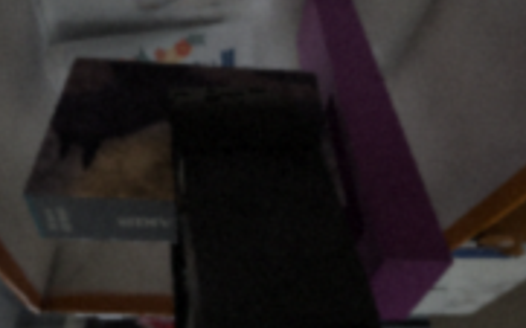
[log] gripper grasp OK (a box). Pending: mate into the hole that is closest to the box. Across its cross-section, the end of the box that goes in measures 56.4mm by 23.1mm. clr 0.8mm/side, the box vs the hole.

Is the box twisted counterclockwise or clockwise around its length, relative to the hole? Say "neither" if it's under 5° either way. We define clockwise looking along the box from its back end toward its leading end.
neither
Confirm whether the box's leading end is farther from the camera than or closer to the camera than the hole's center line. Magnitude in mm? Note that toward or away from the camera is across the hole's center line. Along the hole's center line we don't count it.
Hard to tell from this view: probably between 14.0 mm closer and 0.0 mm. I'd look again from closer, or from another side.
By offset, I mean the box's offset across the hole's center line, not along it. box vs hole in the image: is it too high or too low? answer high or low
high
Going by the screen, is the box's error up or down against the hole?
The error is up on the screen.
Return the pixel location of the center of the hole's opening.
(336,172)
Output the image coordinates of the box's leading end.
(321,150)
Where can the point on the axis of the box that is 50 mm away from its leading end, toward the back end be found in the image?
(172,144)
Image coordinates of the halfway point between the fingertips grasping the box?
(204,137)
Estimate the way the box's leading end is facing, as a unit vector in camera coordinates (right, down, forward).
[0.99, 0.06, 0.10]
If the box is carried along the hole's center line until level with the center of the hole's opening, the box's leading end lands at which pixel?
(340,151)
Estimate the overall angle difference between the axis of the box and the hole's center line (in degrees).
1.4°
